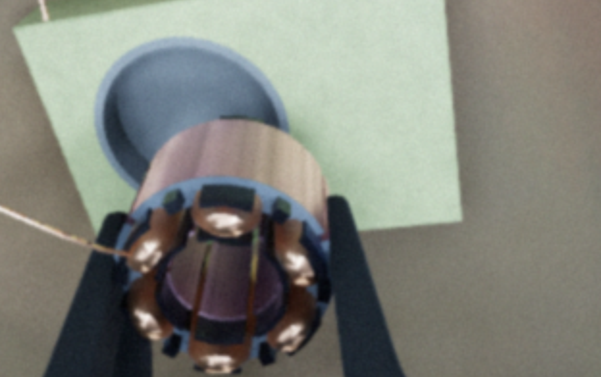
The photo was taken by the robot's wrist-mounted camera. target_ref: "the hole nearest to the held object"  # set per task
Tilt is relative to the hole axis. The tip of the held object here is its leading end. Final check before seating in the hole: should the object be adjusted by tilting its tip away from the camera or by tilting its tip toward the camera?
It should be adjusted by tilting its tip 6° toward the camera.

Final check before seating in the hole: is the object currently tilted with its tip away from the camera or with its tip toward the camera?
It is tilted with its tip 6° away from the camera.

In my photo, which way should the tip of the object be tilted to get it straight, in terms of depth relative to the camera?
Toward the camera

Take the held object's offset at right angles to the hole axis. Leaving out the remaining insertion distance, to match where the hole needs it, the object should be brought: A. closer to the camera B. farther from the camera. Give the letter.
A

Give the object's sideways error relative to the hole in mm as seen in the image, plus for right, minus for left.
+13.7 mm

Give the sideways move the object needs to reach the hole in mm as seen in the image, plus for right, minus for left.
-13.7 mm

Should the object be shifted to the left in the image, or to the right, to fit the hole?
It should be shifted to the left.

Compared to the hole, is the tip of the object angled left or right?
Left.

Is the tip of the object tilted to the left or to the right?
The tip is tilted to the left.

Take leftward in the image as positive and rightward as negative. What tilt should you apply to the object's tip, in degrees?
-3°
